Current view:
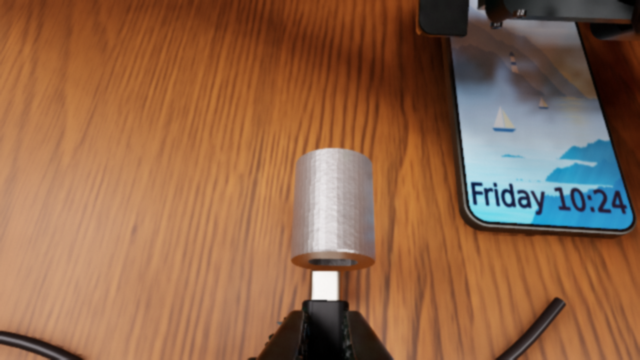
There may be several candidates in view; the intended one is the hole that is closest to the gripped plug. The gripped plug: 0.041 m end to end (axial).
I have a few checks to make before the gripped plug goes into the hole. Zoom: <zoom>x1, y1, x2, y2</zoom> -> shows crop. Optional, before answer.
<zoom>260, 210, 410, 360</zoom>
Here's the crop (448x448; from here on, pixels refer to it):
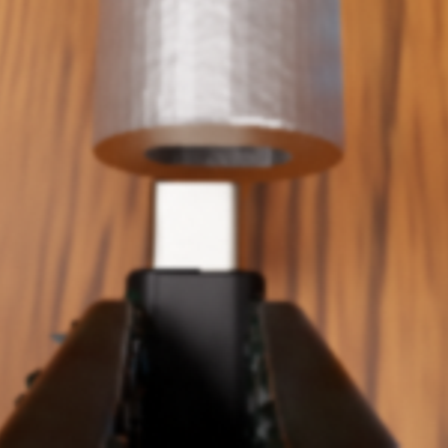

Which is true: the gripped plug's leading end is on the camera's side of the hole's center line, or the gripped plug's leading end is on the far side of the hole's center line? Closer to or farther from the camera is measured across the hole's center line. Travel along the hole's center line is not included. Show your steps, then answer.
Leading end at [196, 184], hole at [217, 156]
Gap along the axis ≈ 1.8 mm
Pushed straight in, it lands at [196, 164]
Its miss has a component of 8.9 px away from the camera
Scale that way ≈ 2.68 px/mm
Offset = 8.9 / 2.68 = 3.3 mm
Answer: Far side
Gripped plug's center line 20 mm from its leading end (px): [193, 432]
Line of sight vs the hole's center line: 77°
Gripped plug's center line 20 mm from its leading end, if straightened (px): [192, 432]
